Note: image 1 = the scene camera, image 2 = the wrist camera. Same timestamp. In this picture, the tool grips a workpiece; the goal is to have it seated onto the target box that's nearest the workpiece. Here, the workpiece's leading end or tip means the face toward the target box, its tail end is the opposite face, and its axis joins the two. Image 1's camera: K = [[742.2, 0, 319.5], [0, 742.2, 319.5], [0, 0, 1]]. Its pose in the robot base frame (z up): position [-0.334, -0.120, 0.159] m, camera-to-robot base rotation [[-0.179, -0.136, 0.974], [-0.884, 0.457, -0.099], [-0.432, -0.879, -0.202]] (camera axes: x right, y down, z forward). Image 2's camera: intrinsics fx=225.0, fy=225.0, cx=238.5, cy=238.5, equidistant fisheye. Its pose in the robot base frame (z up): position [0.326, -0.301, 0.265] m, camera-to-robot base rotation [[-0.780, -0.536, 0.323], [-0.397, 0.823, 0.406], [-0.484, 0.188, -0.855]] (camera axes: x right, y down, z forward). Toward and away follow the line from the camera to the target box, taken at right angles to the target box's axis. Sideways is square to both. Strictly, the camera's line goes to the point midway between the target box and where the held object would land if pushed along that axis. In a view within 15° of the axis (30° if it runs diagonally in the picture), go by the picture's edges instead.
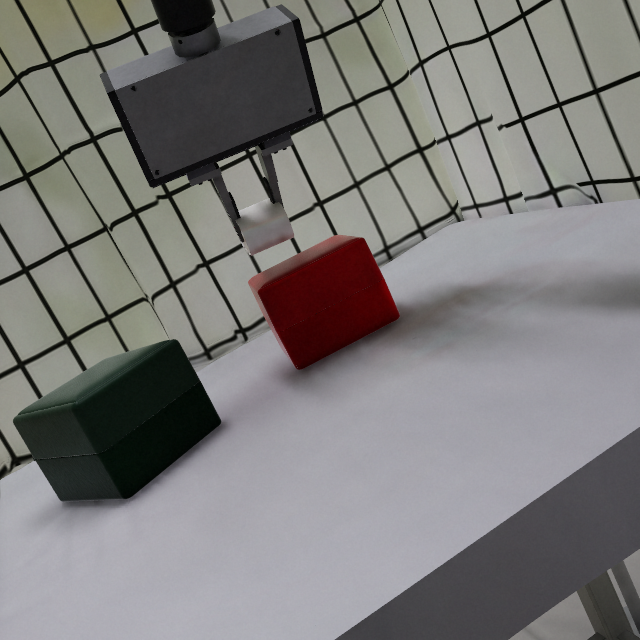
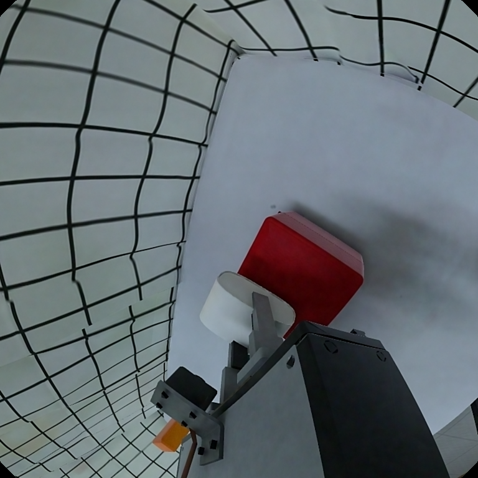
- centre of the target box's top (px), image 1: (300, 257)
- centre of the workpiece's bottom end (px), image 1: (268, 243)
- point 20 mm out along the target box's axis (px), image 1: (290, 237)
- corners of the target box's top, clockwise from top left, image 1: (253, 274), (332, 235), (352, 237), (263, 282)
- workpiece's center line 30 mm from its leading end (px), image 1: (256, 213)
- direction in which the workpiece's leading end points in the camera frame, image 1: [0.34, 0.87, 0.35]
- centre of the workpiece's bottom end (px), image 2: (252, 305)
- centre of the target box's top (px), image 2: (286, 291)
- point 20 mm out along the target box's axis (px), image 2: (279, 300)
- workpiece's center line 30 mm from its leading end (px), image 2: (241, 323)
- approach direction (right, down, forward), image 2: [0.48, -0.19, 0.85]
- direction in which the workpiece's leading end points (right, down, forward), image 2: [0.32, -0.22, 0.92]
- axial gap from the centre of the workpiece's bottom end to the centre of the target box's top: 22.5 mm
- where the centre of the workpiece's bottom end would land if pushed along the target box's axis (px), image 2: (262, 295)
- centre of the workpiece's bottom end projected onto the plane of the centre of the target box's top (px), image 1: (279, 265)
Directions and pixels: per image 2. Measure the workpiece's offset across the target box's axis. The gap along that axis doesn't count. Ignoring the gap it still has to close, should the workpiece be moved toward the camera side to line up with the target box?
Yes
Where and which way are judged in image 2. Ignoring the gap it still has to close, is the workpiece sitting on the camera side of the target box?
No
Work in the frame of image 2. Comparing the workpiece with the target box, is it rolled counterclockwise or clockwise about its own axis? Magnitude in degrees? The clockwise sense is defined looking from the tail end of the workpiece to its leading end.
0°
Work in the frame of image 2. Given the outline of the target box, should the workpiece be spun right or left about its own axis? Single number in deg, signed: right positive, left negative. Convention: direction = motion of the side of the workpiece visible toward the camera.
0
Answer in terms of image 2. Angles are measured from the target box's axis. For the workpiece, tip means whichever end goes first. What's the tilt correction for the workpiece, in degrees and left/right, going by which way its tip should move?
9° right
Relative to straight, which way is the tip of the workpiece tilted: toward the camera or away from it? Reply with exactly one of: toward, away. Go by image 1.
away
